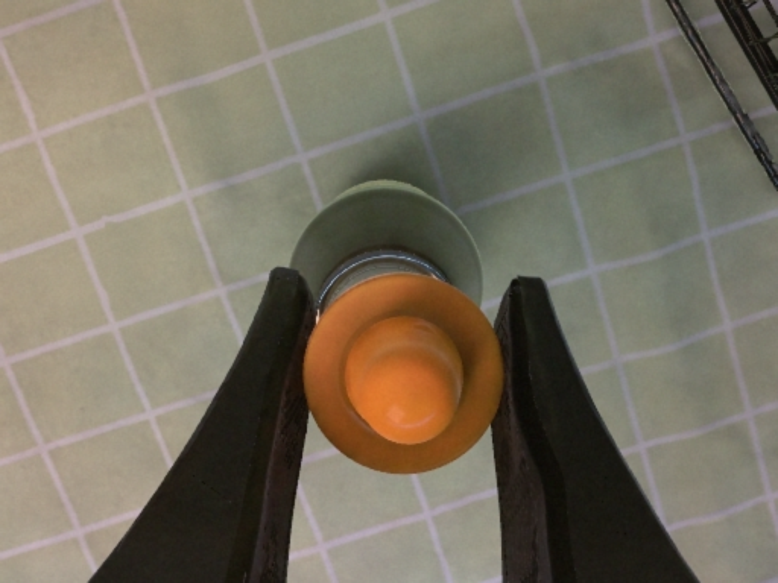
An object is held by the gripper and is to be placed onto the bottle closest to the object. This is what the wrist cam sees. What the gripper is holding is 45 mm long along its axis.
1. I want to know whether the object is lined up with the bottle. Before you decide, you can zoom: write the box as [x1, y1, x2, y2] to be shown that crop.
[210, 173, 620, 583]
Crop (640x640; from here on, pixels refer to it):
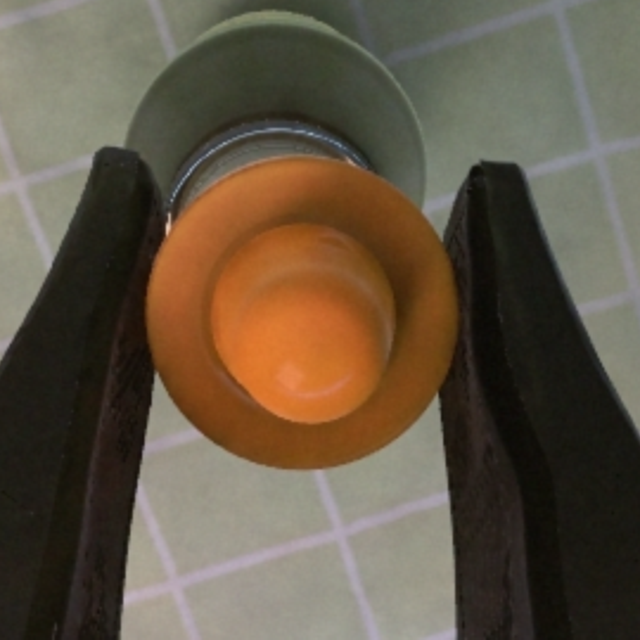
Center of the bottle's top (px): (276, 241)
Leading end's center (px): (298, 297)
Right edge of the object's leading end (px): (440, 296)
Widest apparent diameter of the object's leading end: 285 px
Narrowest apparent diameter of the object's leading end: 282 px
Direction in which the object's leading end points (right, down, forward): [-0.01, 0.01, 1.00]

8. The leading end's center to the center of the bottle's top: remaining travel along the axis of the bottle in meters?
Unclear when looking along the axis: roughly 0.0160 to 0.0330 m. A side view would settle it.
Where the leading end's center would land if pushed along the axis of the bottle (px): (292, 240)
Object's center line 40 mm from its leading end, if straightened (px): (313, 441)

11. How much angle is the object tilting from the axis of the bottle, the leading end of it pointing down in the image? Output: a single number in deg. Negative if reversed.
11

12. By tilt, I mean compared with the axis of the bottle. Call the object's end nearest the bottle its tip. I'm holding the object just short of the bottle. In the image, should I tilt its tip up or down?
Up

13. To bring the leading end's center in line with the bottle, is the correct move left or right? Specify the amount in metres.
Left, 0.0021 m

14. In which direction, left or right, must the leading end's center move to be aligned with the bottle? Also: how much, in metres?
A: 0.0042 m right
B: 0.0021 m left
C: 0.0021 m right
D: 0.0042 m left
B

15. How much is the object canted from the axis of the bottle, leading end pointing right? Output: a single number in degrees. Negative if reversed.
0
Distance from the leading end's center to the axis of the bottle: 0.0021 m
